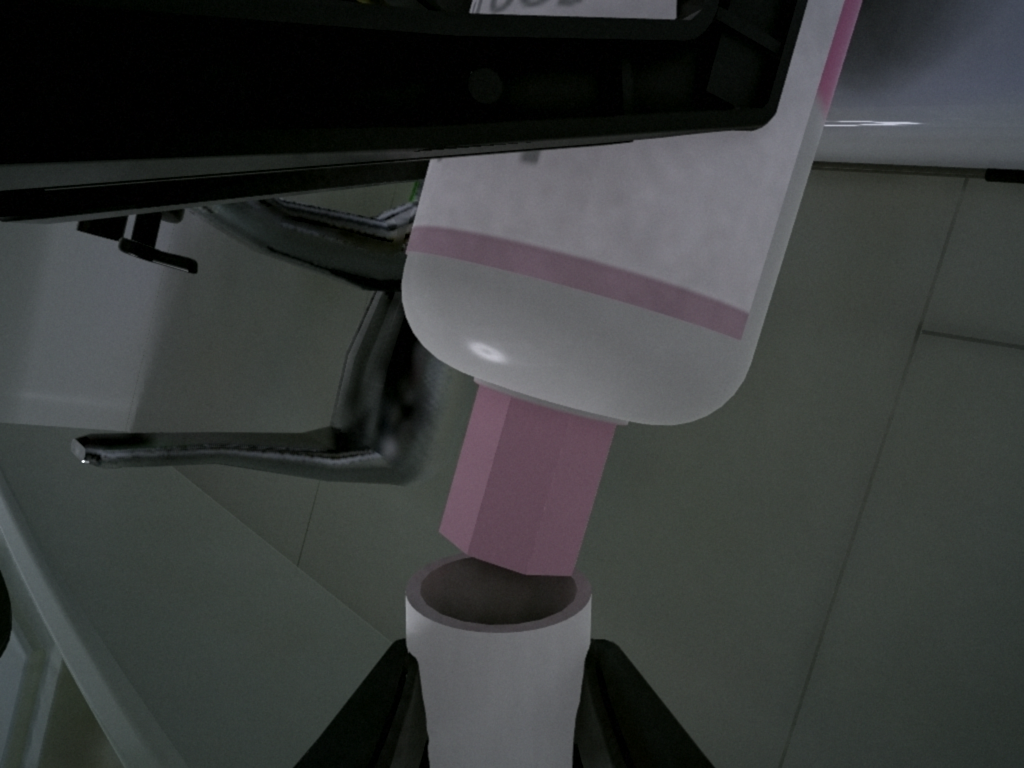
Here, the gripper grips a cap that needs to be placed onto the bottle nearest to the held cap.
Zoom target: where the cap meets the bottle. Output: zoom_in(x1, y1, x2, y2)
zoom_in(240, 408, 600, 768)
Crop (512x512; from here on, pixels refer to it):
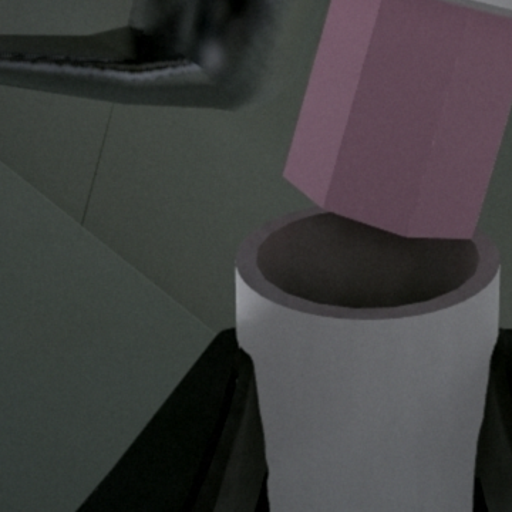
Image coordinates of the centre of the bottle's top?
[383, 197]
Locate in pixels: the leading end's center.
[368, 253]
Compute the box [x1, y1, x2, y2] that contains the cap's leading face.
[235, 201, 499, 319]
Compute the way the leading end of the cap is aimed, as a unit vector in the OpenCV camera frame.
[0.01, -0.99, -0.17]
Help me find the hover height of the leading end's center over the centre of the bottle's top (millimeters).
5.2 mm
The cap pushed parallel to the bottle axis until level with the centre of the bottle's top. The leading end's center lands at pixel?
[383, 198]
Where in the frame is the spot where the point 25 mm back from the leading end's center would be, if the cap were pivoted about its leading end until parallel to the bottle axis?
[295, 510]
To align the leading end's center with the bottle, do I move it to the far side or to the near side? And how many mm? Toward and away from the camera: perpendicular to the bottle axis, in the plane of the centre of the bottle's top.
Far side, 0.2 mm
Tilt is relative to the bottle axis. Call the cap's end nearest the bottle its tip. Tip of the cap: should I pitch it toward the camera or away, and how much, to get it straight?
Away, 7°
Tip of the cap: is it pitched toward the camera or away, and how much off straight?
Toward, 7°
